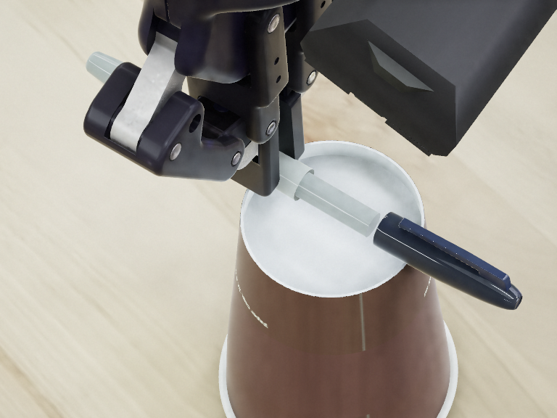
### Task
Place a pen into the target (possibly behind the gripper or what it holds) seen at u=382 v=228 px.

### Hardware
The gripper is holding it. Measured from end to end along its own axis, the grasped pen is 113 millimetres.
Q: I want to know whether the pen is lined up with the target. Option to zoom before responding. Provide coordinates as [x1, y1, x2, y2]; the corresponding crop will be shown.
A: [290, 150, 410, 270]
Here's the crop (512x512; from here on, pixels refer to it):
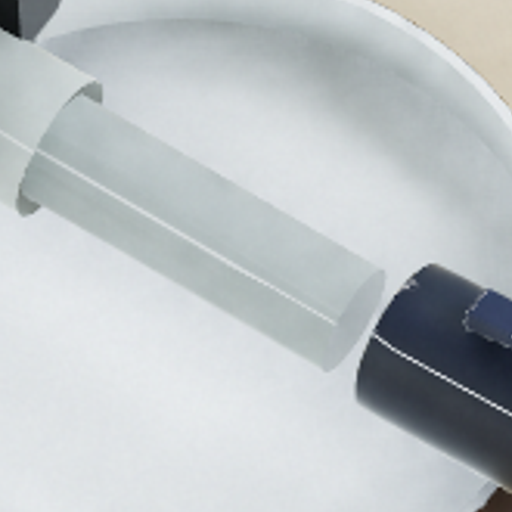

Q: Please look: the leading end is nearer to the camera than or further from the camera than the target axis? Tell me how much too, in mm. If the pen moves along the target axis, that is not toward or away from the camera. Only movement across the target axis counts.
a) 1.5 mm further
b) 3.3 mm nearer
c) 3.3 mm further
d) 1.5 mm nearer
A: d

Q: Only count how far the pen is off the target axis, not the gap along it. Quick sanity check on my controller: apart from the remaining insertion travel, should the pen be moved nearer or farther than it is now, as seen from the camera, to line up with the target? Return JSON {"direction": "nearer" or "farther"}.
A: {"direction": "farther"}

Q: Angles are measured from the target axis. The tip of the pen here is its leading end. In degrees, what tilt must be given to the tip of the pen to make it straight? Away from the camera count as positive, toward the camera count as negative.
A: -3°

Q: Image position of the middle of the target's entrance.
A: (396, 334)

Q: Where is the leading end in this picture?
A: (354, 321)

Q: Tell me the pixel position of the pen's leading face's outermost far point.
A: (366, 327)

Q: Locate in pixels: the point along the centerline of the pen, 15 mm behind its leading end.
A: (187, 223)

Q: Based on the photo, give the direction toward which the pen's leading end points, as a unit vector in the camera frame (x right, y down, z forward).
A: [0.83, 0.49, -0.28]

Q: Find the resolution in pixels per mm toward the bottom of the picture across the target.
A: 13.3

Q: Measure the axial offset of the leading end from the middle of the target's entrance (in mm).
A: 3.0

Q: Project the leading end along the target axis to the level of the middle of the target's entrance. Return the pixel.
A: (387, 339)

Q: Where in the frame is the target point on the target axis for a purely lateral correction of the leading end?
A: (363, 315)
